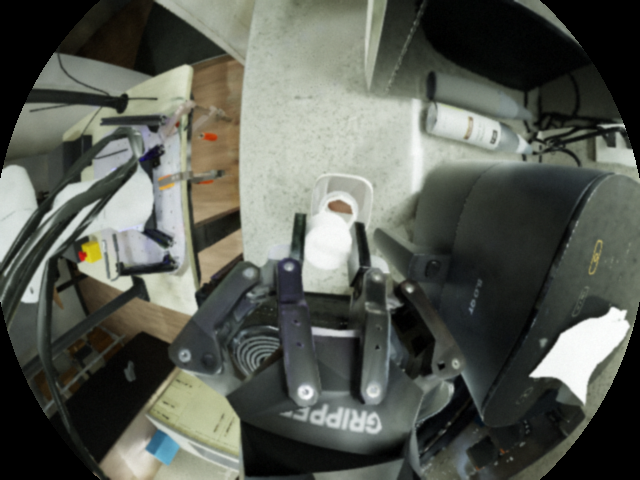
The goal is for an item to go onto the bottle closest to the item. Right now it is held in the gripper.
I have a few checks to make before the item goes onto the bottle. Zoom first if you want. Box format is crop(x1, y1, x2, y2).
crop(260, 180, 370, 290)
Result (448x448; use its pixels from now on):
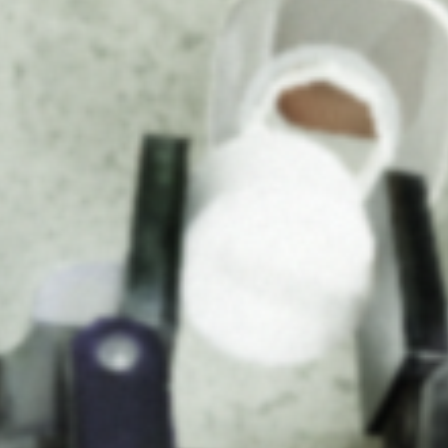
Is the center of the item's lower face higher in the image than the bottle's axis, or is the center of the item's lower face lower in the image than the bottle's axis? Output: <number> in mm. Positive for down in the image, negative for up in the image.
11.0
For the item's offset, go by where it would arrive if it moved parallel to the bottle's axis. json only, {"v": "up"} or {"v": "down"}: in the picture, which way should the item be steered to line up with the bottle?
{"v": "up"}
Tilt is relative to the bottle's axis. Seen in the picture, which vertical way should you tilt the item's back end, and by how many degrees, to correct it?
Up, 8°
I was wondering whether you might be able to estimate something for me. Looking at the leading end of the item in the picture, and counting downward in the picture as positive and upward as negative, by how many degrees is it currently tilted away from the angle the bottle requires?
-8°
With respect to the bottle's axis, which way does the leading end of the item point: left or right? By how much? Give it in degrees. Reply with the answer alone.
left, 10°
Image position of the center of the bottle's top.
(317, 144)
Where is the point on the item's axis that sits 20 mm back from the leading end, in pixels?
(277, 272)
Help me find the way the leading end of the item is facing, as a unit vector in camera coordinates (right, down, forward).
[-0.03, -0.42, 0.91]
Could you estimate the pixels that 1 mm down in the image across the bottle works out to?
5.5
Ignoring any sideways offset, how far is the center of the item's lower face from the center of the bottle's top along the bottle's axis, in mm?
Hard to tell when looking along the axis: about 0 to 16 mm. A side view would help.
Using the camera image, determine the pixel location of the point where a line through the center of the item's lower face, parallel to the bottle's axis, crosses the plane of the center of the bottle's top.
(276, 202)
